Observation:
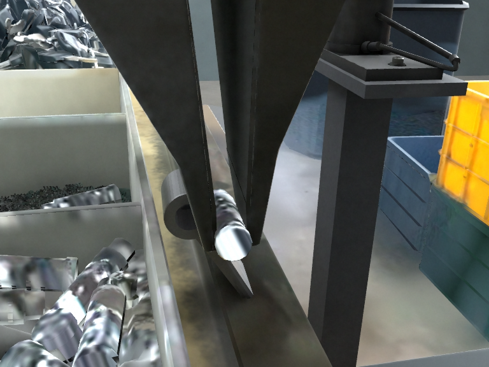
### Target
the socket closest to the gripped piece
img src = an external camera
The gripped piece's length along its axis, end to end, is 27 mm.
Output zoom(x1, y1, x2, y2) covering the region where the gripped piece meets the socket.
zoom(130, 130, 300, 300)
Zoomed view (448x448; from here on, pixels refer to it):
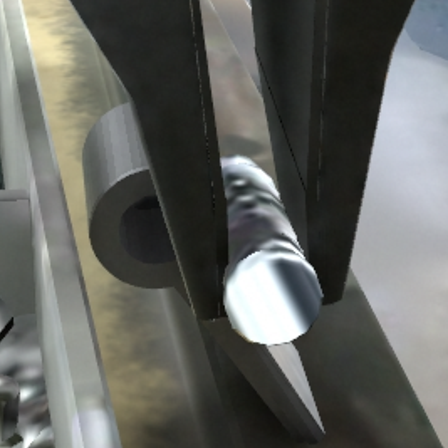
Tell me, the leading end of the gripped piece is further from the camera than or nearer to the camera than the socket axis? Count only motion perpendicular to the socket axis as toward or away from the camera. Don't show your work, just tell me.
Nearer
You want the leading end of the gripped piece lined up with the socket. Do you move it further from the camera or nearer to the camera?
Further
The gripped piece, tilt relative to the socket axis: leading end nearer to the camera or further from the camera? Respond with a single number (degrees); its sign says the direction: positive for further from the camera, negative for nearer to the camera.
0
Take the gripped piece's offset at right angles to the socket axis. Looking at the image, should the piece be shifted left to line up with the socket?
Yes
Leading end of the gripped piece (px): [232, 180]
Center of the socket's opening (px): [158, 229]
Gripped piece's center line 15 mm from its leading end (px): [254, 244]
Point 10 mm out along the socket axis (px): [166, 272]
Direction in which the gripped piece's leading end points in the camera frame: [-0.19, -0.38, 0.90]
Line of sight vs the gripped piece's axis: 26°
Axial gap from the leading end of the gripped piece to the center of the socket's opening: 4.6 mm
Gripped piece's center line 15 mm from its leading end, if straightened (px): [253, 245]
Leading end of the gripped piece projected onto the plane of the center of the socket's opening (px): [226, 162]
